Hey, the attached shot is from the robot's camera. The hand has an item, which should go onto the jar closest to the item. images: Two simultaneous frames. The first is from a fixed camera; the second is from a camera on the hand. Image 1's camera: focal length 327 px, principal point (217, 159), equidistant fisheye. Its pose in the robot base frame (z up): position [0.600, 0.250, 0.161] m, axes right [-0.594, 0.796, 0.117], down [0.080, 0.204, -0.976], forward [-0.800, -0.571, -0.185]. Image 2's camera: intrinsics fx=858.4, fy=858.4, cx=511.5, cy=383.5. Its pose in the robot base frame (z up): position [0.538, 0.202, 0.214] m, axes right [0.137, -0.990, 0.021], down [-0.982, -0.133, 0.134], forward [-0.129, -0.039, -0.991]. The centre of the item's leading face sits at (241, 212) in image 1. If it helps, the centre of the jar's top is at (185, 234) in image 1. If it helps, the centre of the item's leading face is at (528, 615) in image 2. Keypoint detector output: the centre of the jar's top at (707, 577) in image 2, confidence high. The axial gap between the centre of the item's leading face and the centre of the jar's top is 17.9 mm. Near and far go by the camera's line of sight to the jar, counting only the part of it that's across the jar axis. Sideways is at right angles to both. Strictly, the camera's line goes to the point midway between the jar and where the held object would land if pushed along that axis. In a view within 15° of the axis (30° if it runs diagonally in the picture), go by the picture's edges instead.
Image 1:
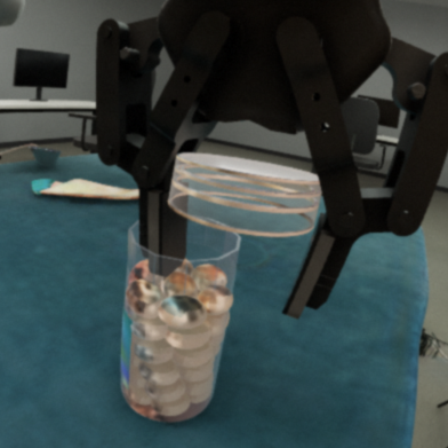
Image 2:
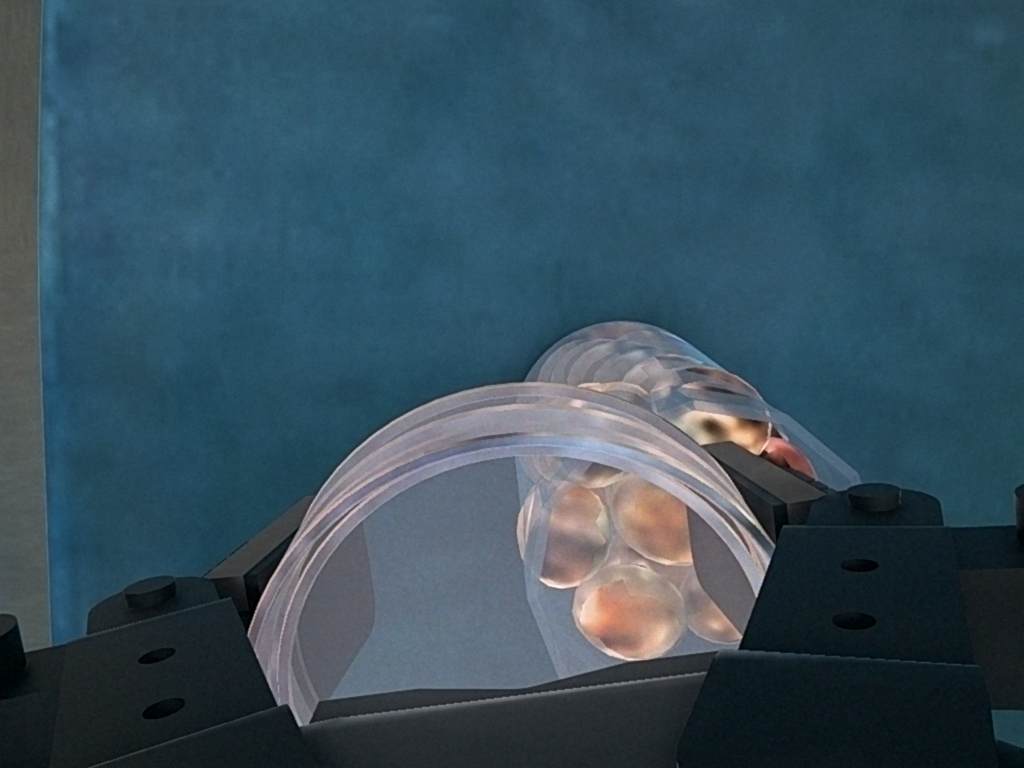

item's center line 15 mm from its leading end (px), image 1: (248, 172)
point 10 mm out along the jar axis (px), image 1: (187, 212)
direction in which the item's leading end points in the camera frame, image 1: [-0.16, 0.98, 0.09]
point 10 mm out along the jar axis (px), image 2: (727, 606)
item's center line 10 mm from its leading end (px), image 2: (533, 663)
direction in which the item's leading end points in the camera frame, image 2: [-0.03, -0.24, 0.97]
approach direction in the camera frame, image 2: [-0.02, -0.13, 0.99]
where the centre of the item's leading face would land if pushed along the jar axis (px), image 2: (522, 562)
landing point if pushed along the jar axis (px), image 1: (234, 254)
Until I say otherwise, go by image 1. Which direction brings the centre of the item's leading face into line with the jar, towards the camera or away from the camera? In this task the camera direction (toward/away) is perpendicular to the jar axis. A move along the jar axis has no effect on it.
away
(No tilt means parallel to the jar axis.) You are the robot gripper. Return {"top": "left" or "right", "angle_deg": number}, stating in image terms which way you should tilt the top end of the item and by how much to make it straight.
{"top": "left", "angle_deg": 2}
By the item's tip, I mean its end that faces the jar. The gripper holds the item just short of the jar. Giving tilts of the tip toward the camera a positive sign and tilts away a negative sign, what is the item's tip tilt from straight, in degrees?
+6°
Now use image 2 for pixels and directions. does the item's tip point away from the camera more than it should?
no
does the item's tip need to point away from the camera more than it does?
yes
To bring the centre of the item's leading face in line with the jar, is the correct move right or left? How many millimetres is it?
right, 22.3 mm
